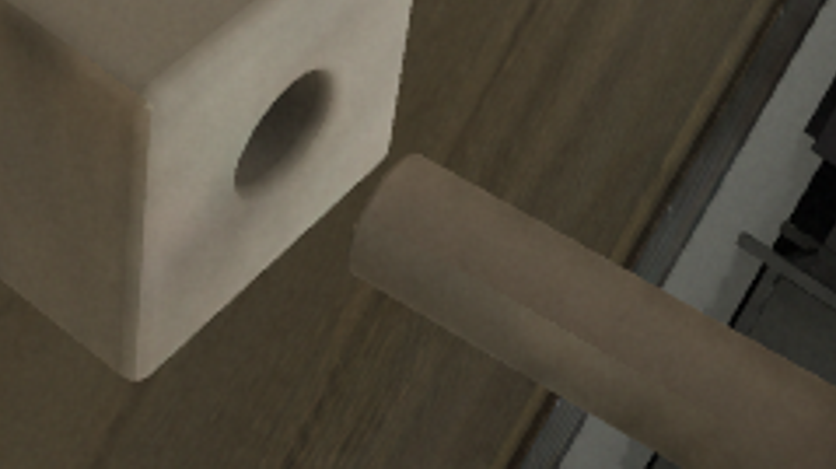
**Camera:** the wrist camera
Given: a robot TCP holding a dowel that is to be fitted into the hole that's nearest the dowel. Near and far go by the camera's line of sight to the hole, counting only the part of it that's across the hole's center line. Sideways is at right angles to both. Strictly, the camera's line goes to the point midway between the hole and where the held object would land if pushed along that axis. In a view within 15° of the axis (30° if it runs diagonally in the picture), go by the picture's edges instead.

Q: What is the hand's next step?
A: Tilt the dowel's rear end 5° toward the bottom of the picture and 3° toward the viewer, pivoting on its leading end. Shift the dowel 3 mm away from the viewer. Then slide it straight in.
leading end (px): (381, 210)
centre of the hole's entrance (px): (289, 137)
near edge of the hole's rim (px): (265, 120)
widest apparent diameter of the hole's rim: 149 px
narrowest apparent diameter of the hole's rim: 56 px
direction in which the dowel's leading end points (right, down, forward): [-0.84, -0.42, 0.34]
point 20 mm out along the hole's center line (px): (520, 299)
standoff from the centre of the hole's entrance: 10 mm
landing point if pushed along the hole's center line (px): (269, 131)
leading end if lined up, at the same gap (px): (398, 214)
